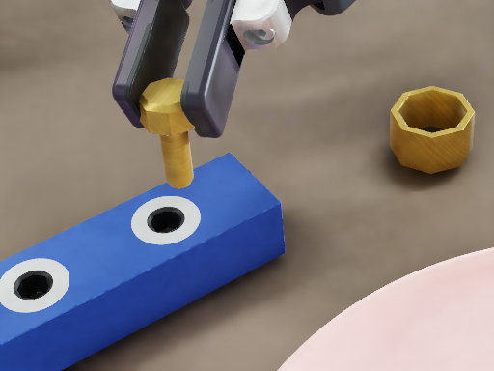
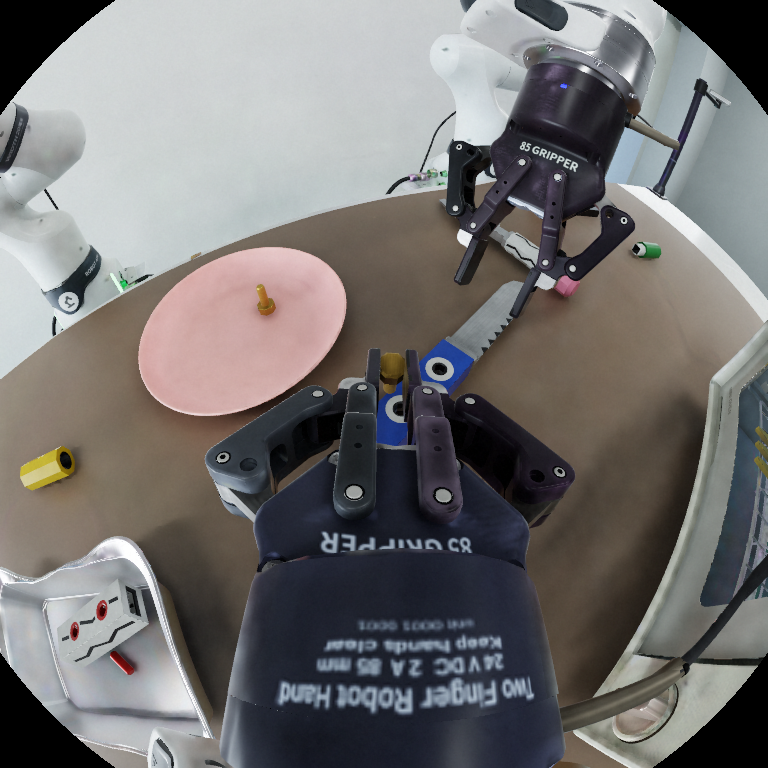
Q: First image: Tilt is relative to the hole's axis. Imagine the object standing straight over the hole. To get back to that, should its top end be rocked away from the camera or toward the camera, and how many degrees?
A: Toward the camera, 4.8 degrees.

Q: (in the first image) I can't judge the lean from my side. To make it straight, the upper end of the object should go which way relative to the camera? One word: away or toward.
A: toward

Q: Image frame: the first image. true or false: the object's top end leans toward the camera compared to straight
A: false

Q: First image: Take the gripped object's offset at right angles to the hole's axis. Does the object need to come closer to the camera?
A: No.

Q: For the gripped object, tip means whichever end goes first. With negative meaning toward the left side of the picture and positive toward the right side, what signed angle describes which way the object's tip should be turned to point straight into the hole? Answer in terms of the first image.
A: +1.6°

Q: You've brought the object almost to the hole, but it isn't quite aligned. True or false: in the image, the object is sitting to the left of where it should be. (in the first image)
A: False

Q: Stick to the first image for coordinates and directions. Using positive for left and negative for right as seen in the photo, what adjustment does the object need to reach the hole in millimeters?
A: +6.0 mm

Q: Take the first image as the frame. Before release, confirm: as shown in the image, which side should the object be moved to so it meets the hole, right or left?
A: Left
